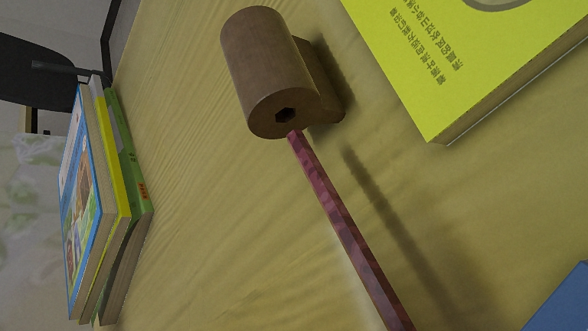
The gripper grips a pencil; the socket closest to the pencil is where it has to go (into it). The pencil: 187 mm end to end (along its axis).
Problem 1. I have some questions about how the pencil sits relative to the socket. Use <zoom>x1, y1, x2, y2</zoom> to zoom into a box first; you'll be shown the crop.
<zoom>220, 80, 360, 220</zoom>
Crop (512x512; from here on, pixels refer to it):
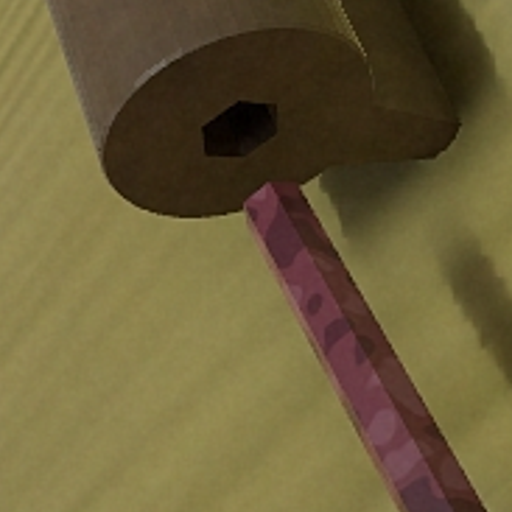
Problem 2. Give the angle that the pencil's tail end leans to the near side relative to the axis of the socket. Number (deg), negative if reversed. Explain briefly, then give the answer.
If it were straight, the pencil would be seen about 57° from end-on
It's seen about 50° from end-on
Its tail end leans 57 - 50 = 7° to the near side, so its leading end points to the far side
Answer: 7
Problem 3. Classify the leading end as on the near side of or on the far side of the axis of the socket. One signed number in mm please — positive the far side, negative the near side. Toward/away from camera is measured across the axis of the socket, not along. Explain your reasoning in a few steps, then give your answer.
Leading end at [272, 204], socket at [240, 130]
Gap along the axis ≈ 8.8 mm
Pushed straight in, it lands at [246, 141]
Its miss has a component of 13.2 px to the far side
Scale that way ≈ 5.48 px/mm
Offset = 13.2 / 5.48 = 2.4 mm
Answer: 2.4
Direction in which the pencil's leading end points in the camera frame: [-0.37, -0.71, 0.59]
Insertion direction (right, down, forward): [-0.31, -0.82, 0.49]
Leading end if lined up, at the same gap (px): [266, 193]
